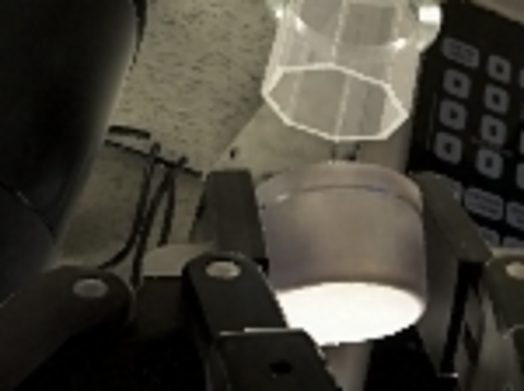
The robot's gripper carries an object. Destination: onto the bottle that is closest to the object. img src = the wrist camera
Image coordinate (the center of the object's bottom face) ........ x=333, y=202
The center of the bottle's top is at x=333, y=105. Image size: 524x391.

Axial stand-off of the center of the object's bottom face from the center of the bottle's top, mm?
12.6 mm
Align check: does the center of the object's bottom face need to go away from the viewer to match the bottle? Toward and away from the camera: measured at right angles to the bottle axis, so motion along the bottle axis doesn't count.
No
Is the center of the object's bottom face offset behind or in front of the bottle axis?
Behind
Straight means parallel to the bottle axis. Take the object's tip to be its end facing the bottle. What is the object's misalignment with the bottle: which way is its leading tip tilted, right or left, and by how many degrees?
Left, 14 degrees
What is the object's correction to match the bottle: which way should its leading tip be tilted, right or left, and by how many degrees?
Right, 14 degrees
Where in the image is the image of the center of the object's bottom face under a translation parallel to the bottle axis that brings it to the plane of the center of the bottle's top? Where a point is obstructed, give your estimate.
x=346, y=142
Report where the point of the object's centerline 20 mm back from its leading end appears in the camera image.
x=338, y=306
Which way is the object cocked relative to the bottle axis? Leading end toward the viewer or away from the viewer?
Away
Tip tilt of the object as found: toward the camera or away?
As found, the tip is tilted 3° away from the camera.
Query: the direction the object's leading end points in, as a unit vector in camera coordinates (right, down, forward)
[0.04, -0.82, 0.57]
